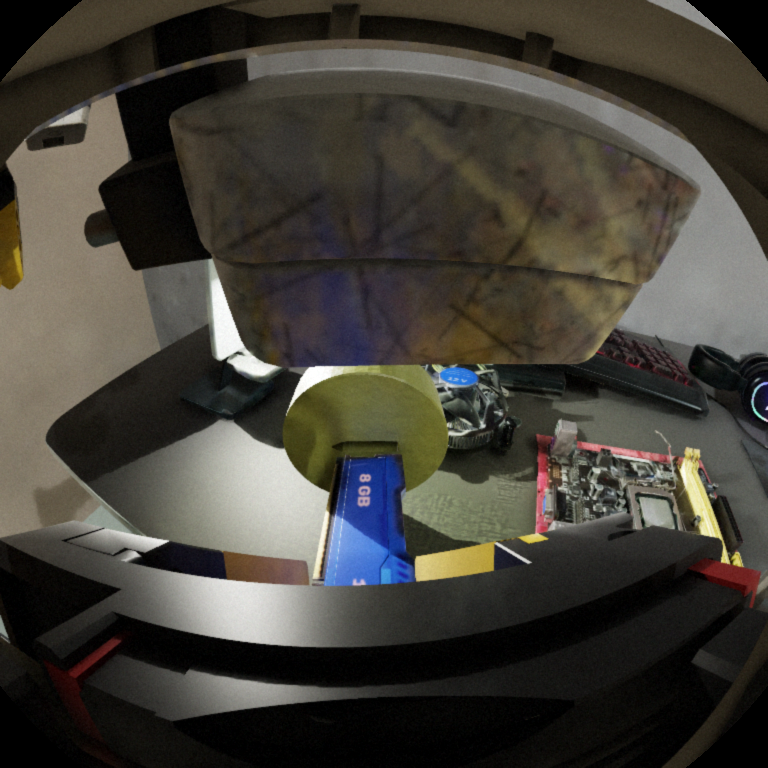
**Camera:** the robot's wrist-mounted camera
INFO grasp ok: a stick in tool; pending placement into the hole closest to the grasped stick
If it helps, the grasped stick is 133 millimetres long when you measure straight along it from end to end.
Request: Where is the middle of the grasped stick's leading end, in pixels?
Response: x=368, y=458

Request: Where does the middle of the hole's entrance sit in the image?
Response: x=365, y=446

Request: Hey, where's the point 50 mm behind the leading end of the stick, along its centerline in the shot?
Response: x=365, y=525

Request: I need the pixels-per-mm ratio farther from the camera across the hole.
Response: 1.5

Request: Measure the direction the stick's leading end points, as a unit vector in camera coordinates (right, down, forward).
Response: [-0.01, -0.33, 0.95]

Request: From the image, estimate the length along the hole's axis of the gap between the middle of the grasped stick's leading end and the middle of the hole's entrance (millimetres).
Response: 2 mm

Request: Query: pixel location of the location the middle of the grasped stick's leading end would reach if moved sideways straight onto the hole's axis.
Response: x=365, y=449

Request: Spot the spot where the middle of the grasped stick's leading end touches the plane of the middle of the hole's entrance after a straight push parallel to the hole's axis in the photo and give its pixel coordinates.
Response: x=369, y=455

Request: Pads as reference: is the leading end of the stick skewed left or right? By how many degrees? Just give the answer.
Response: right, 4°

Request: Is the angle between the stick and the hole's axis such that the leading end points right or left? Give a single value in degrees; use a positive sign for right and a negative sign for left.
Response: 1

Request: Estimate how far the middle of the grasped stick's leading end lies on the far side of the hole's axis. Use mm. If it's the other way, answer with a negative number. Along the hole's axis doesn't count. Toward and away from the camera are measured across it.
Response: 6

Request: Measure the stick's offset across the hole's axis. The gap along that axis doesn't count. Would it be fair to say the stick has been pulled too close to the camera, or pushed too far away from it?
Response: pushed

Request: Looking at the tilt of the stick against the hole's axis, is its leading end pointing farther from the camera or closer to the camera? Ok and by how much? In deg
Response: farther, 11°

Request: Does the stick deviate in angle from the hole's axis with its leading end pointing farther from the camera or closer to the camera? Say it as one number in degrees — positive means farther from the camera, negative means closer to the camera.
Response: 11

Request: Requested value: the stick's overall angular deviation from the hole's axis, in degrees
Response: 12°
